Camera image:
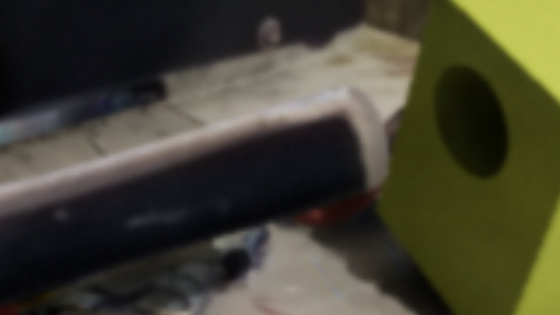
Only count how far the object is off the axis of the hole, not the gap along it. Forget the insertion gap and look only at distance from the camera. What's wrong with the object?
Too far from the camera.
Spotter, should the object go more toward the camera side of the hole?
Yes
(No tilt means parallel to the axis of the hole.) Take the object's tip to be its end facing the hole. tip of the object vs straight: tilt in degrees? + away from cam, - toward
-2°
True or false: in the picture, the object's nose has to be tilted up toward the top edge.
False
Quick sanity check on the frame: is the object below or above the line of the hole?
Above
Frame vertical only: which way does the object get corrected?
Toward the bottom
